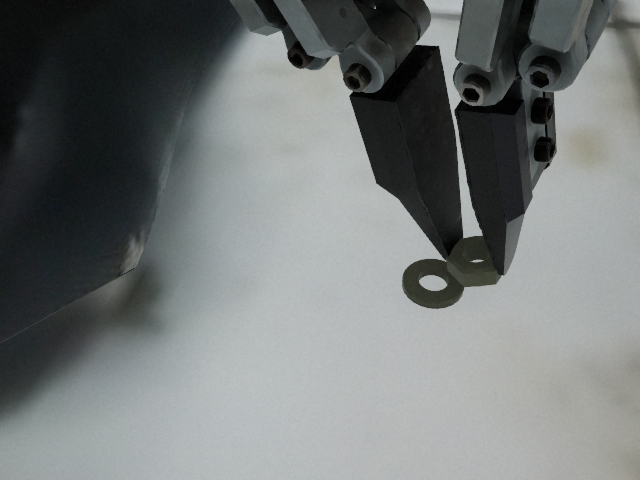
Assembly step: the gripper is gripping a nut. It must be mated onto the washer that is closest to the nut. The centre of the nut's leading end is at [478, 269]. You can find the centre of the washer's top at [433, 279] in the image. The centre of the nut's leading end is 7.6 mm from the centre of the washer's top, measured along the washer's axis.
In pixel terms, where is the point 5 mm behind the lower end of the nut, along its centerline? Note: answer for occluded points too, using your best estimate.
[476, 256]

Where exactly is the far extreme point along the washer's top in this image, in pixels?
[437, 258]

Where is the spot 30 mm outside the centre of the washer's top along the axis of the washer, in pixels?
[444, 198]

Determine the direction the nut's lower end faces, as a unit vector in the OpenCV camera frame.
[0.23, 0.75, 0.63]

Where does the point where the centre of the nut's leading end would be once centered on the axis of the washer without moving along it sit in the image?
[436, 261]

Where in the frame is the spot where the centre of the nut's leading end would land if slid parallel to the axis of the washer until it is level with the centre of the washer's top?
[474, 288]

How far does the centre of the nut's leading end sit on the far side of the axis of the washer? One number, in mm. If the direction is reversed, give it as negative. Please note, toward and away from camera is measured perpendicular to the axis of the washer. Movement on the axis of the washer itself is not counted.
-0.4

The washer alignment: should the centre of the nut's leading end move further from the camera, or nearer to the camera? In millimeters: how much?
further, 0.4 mm

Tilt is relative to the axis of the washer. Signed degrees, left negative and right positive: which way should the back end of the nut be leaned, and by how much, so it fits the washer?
+12°

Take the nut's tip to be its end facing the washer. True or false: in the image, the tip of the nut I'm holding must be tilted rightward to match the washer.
False
